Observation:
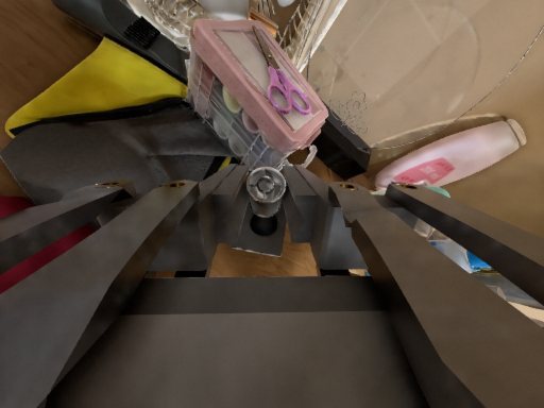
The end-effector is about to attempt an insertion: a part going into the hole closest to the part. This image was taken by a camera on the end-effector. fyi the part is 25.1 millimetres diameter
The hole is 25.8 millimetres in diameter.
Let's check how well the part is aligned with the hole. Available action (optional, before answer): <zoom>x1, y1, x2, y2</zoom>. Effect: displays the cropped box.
<zoom>200, 160, 310, 270</zoom>
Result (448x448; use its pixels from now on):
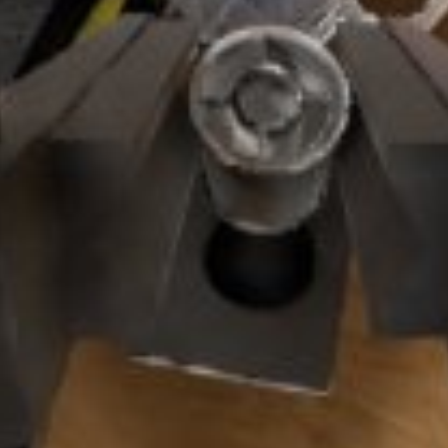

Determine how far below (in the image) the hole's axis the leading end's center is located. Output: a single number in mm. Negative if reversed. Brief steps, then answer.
Leading end at (265, 172), hole at (260, 247)
Gap along the axis ≈ 14.8 mm
Pushed straight in, it lands at (265, 194)
Its miss has a component of 53.6 px toward the top of the picture
Scale that way ≈ 4.53 px/mm
Offset = 53.6 / 4.53 = 11.8 mm
Final answer: -11.8

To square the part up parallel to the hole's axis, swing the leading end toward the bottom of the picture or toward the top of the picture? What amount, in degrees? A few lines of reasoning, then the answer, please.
Leading end at (265, 172)
30 mm back along its center line: (268, 106)
If it were straight, that would be at (267, 107)
The difference has a component of 1.7 px toward the top of the picture
At about 6.01 px/mm, that's 1.7 / 6.01 = 0.3 mm
Its tail end leans asin(0.3 / 30) = 1° that way, so its leading end points toward the bottom of the picture
Final answer: Up, 1°
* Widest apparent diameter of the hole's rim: 122 px
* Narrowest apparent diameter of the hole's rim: 119 px
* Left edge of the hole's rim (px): (199, 247)
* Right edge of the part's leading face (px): (329, 173)
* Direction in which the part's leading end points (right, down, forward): [-0.05, 0.33, 0.94]
